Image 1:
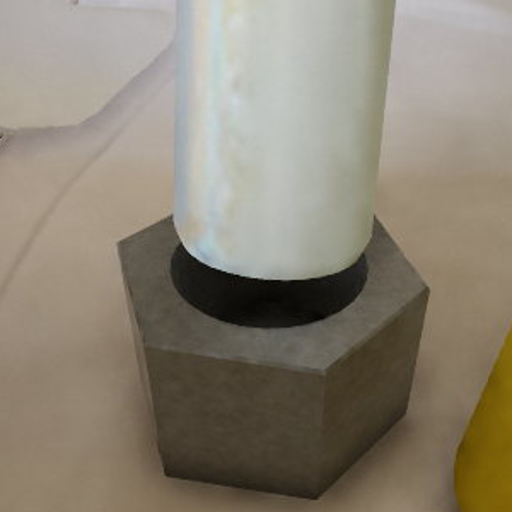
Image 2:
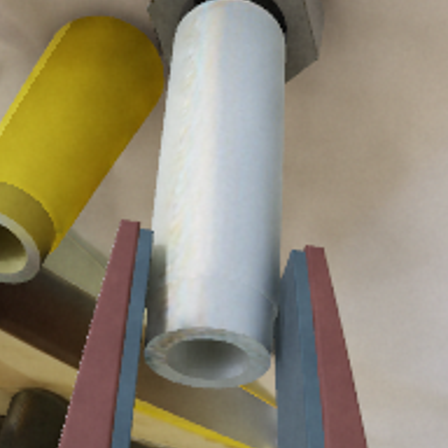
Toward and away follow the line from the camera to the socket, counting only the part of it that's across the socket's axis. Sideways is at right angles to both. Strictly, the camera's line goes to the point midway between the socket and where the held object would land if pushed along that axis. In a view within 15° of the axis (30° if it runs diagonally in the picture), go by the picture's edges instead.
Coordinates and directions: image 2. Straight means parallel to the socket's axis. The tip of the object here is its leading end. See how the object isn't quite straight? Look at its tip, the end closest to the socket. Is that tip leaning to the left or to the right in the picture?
Left
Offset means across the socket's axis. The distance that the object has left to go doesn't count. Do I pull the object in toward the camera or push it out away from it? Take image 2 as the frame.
Pull it in toward the camera, 1 mm.
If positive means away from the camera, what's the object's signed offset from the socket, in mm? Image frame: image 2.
+1 mm
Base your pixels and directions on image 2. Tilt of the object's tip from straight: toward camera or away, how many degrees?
Toward, 5°
